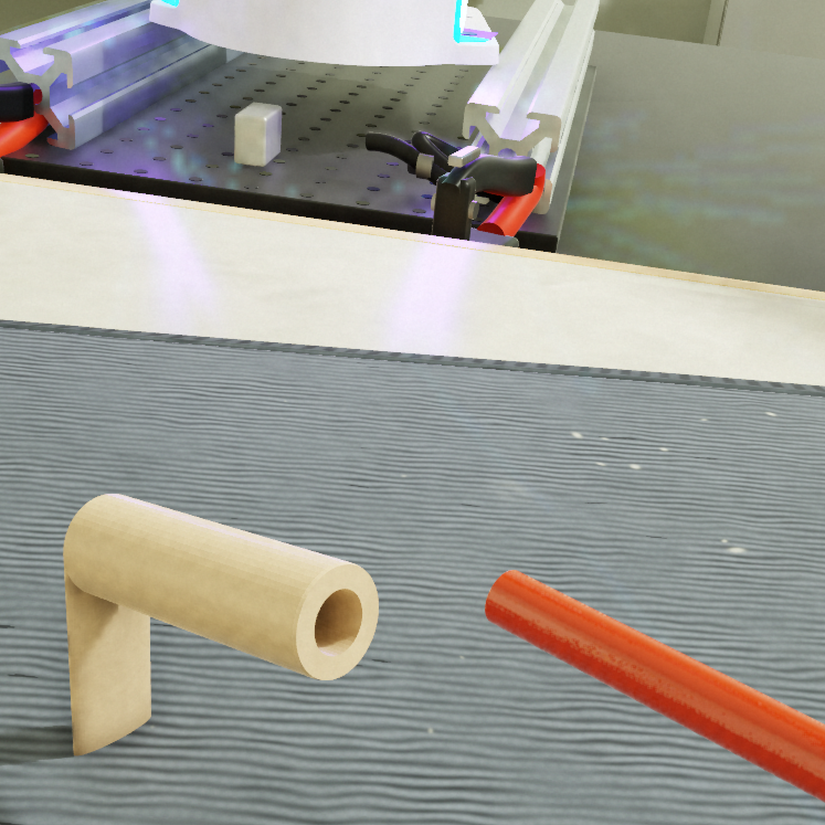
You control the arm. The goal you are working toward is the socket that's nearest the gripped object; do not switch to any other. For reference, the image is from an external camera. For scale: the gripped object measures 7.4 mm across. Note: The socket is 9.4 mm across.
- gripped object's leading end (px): (503, 596)
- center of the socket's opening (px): (338, 622)
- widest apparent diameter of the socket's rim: 70 px
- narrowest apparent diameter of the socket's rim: 45 px
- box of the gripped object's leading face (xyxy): [484, 569, 522, 622]
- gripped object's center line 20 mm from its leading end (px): (632, 663)
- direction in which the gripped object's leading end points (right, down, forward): [-0.72, -0.38, 0.58]
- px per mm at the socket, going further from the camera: 4.8
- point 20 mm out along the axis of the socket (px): (454, 661)
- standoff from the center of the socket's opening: 22 mm
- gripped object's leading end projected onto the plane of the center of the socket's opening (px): (375, 559)
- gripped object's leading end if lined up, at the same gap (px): (466, 665)
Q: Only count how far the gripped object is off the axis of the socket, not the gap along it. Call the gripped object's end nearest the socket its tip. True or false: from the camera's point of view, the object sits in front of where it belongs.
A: False
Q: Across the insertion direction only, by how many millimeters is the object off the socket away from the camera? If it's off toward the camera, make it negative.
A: +3 mm
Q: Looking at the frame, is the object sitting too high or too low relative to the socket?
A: Too high
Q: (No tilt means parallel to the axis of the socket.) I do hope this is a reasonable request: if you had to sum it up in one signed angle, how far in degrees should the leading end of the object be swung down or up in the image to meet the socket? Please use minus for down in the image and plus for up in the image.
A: -10°
